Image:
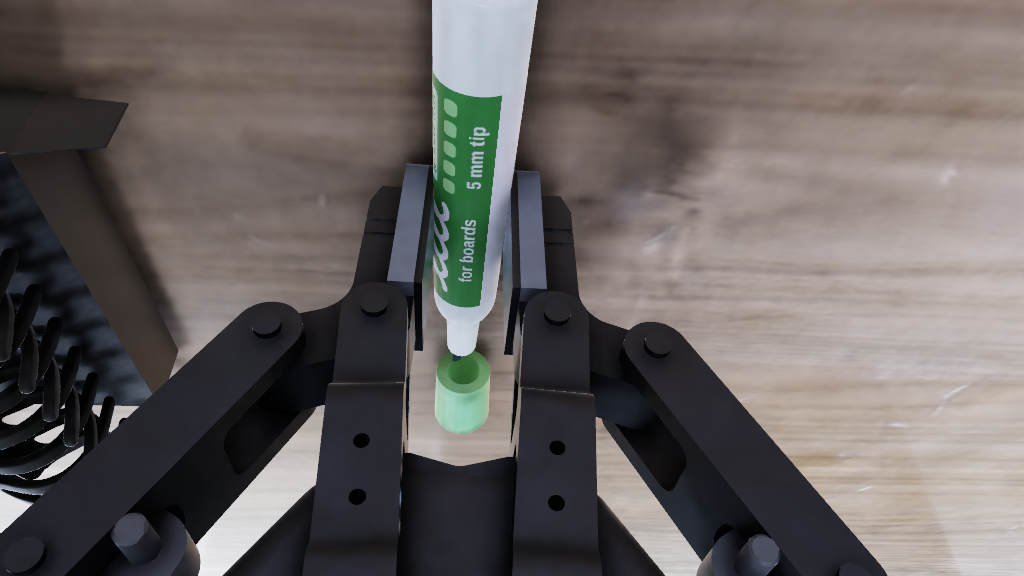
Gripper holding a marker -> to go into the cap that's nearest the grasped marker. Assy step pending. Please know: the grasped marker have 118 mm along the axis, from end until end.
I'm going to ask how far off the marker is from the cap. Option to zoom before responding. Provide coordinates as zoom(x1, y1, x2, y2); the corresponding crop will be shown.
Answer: zoom(400, 280, 520, 400)
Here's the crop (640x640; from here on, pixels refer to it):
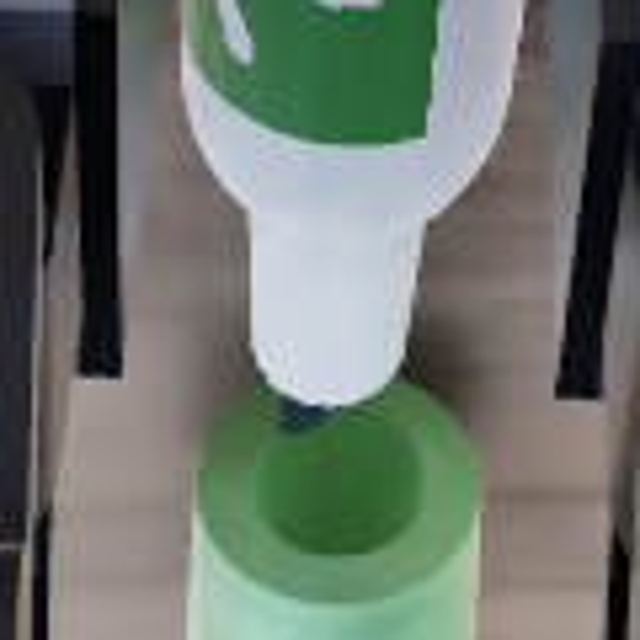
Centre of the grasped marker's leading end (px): (308, 422)
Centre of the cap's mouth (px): (338, 482)
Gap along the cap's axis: 3.0 mm
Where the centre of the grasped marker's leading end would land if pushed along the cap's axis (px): (307, 452)

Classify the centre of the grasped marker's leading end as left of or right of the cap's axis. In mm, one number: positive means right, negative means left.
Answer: -1.7

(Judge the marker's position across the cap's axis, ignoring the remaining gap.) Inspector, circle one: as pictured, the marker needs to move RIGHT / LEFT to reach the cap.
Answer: Right

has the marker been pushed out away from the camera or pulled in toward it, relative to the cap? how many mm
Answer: pushed out away from the camera, 1.9 mm

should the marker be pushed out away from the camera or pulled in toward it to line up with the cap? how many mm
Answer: pulled in toward the camera, 1.9 mm
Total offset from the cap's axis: 2.6 mm
